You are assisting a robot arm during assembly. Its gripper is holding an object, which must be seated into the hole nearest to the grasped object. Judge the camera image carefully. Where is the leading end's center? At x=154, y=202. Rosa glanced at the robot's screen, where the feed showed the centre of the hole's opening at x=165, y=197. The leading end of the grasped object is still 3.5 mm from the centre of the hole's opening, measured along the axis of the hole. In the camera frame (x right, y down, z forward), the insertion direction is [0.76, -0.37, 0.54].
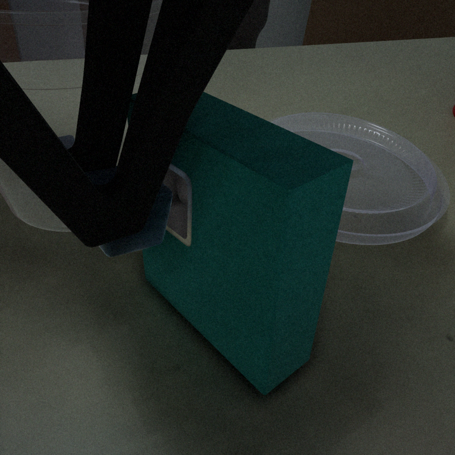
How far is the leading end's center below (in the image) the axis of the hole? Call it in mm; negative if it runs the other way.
0.2
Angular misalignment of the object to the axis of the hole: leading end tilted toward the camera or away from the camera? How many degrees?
away, 4.2 deg
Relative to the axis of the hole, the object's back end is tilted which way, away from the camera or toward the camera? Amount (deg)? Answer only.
toward, 4.2 deg
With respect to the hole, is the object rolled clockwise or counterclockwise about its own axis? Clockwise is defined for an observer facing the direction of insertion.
clockwise
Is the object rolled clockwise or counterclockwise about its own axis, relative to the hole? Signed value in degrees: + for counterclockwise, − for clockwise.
-3.1
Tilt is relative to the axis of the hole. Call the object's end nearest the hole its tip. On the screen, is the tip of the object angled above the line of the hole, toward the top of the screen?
No
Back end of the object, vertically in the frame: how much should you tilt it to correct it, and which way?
8.2°, down
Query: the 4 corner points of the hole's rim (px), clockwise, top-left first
x=142, y=150, x=187, y=180, x=189, y=244, x=147, y=210
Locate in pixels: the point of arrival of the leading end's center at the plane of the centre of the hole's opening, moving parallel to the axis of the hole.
x=164, y=197
